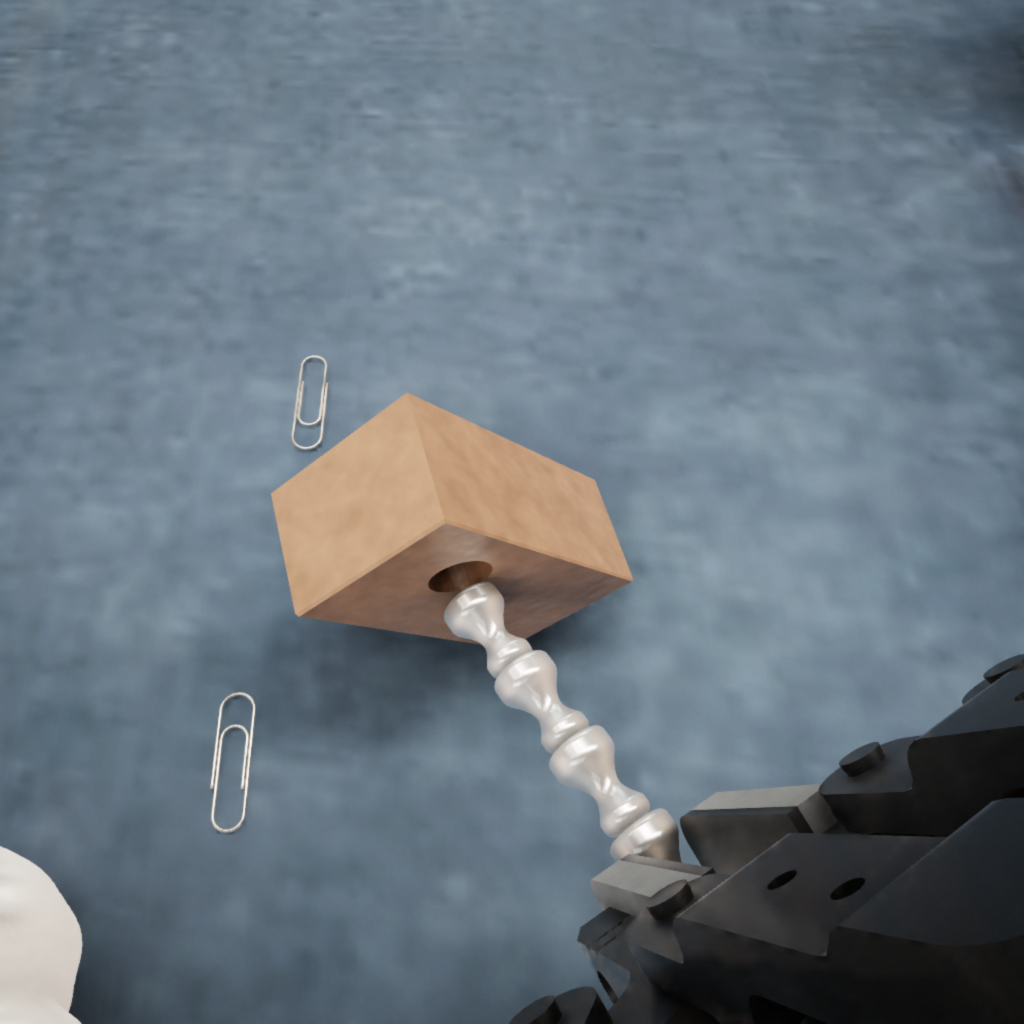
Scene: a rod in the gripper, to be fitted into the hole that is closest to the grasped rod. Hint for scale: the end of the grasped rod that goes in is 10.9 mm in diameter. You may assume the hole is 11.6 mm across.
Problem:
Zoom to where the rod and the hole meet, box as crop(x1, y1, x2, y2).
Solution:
crop(320, 500, 680, 860)
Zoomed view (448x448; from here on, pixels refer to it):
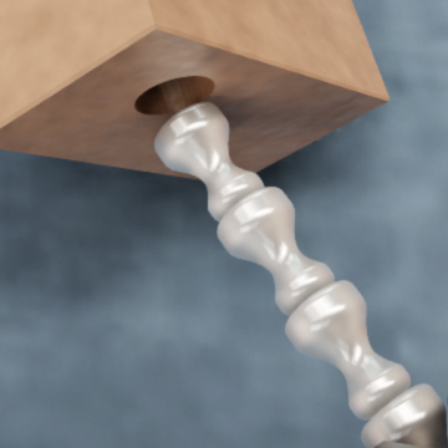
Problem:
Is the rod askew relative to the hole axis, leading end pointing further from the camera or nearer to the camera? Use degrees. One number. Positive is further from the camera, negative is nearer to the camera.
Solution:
+5
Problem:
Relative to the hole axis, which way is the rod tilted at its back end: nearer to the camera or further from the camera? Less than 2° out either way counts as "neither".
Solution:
nearer
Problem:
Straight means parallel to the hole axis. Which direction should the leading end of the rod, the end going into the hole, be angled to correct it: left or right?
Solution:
right
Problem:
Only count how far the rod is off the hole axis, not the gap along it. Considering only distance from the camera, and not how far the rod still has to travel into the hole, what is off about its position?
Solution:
It is too far from the camera
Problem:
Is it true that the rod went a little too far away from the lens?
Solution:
Yes
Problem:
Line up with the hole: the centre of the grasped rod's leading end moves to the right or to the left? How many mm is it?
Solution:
0 mm
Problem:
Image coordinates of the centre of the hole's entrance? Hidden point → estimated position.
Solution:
(174, 95)
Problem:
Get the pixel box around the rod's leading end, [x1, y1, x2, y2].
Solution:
[151, 98, 215, 150]
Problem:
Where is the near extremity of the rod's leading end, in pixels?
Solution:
(177, 109)
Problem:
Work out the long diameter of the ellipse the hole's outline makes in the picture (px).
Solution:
83
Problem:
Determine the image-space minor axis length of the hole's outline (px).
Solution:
32
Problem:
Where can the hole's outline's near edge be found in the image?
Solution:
(170, 79)
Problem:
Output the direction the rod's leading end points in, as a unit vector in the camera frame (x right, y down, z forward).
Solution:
[-0.56, -0.69, 0.47]
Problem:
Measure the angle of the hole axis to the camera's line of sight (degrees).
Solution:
67
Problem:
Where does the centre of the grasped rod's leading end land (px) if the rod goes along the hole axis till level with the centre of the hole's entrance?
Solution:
(179, 111)
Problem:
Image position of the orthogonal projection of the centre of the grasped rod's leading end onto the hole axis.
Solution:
(179, 110)
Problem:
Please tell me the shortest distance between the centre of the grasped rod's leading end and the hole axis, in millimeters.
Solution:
6
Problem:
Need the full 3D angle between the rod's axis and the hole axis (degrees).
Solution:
18
